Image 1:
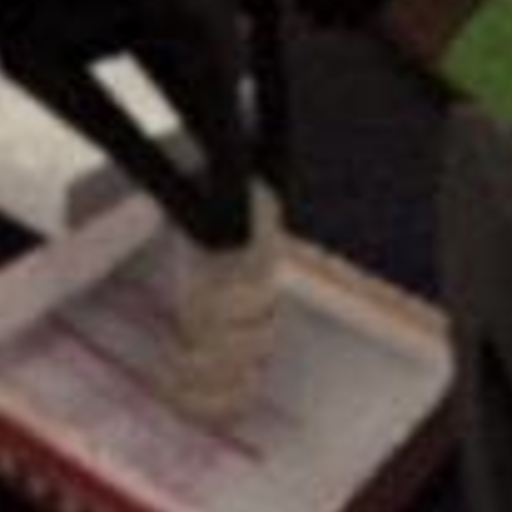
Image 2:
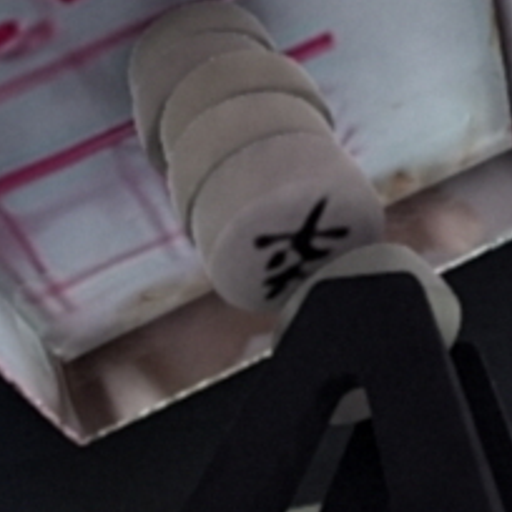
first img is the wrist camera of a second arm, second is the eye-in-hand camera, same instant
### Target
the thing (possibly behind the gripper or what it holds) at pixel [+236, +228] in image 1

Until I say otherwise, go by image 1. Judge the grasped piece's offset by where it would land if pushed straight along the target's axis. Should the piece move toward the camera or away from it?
away
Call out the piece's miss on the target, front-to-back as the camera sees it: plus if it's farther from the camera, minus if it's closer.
-10.7 mm
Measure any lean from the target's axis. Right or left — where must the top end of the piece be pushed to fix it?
It must be pushed to the left.
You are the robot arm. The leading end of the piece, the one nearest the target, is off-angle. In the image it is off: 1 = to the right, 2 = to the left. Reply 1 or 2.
2
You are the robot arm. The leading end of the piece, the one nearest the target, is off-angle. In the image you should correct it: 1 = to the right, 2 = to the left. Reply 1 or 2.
1
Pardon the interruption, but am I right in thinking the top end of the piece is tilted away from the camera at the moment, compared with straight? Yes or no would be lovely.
No
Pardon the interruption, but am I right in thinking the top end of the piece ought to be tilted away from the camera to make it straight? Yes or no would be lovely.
Yes
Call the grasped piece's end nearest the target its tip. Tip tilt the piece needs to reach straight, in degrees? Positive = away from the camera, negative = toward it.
-7°
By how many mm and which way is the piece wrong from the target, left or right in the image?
3.3 mm left
